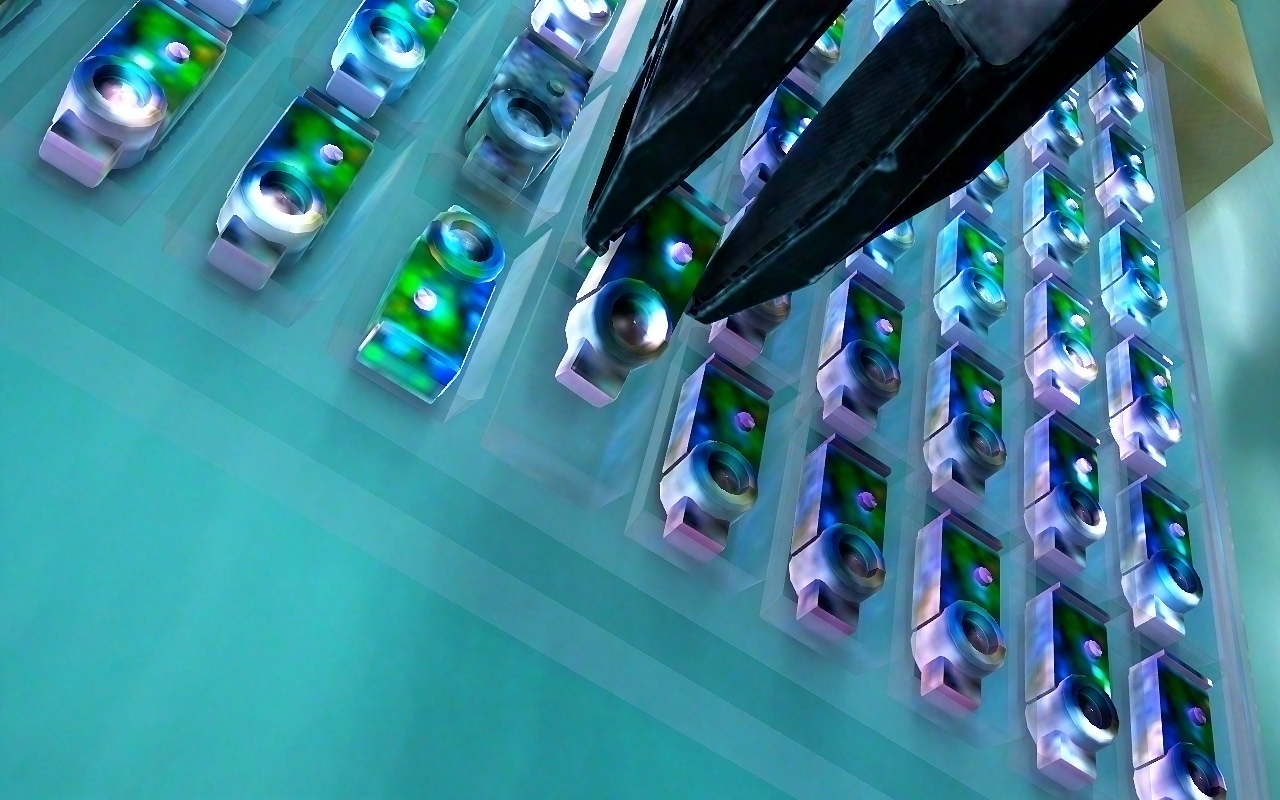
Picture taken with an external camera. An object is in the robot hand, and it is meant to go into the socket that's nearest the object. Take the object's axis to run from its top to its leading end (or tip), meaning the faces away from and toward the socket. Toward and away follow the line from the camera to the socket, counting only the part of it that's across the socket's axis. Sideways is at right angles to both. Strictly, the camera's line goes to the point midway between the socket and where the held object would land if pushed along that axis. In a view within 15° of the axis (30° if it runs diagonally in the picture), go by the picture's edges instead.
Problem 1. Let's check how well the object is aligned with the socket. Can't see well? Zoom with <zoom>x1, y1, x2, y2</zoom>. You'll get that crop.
<zoom>380, 100, 890, 610</zoom>
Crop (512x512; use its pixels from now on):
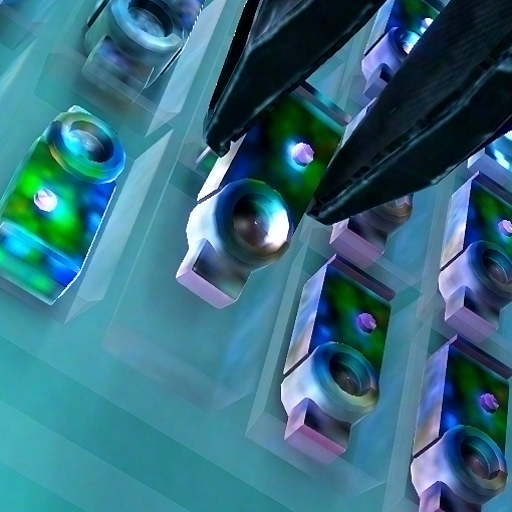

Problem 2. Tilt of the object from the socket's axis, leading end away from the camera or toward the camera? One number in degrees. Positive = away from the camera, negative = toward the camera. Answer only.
21

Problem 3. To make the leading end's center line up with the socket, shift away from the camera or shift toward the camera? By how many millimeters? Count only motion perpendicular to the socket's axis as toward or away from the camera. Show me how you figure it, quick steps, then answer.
Leading end at [244, 200], socket at [216, 261]
Gap along the axis ≈ 10.4 mm
Pushed straight in, it lands at [205, 243]
Its miss has a component of 5.6 px away from the camera
Scale that way ≈ 4.48 px/mm
Offset = 5.6 / 4.48 = 1.2 mm
Answer: toward, 1.2 mm

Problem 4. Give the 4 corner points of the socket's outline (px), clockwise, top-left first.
[186, 136], [302, 213], [249, 401], [114, 318]

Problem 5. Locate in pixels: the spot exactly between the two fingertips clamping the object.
[259, 188]

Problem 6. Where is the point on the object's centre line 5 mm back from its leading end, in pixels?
[262, 190]

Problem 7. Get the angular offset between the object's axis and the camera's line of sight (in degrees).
33°

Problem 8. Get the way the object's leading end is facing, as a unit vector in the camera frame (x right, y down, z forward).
[-0.48, 0.22, 0.85]

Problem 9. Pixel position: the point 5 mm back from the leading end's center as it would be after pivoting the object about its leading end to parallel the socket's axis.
[264, 179]
